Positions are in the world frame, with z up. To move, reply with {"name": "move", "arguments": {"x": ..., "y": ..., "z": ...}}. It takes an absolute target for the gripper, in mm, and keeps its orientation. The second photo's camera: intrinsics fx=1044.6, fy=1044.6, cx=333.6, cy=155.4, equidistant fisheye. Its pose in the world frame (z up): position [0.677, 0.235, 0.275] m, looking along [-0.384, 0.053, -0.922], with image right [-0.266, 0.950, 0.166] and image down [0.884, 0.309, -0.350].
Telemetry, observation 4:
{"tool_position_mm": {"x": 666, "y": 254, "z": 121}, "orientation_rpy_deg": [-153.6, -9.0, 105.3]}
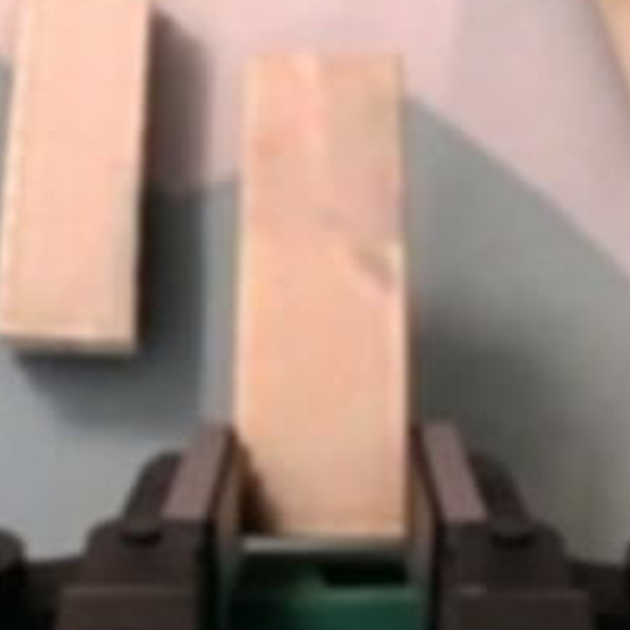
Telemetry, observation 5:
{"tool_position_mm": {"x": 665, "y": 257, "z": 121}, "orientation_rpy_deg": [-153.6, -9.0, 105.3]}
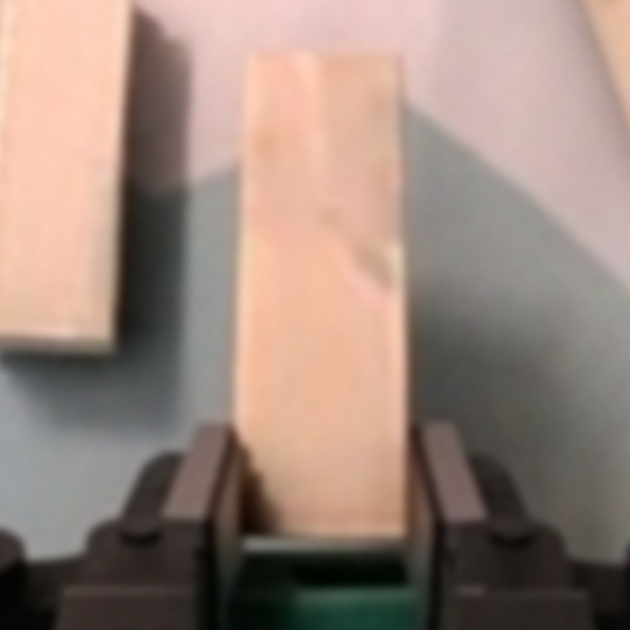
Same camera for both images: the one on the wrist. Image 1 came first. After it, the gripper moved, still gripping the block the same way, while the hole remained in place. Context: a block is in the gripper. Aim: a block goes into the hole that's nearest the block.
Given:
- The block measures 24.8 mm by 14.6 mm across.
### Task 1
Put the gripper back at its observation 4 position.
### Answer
{"name": "move", "arguments": {"x": 666, "y": 254, "z": 121}}
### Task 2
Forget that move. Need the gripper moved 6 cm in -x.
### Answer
{"name": "move", "arguments": {"x": 605, "y": 257, "z": 121}}
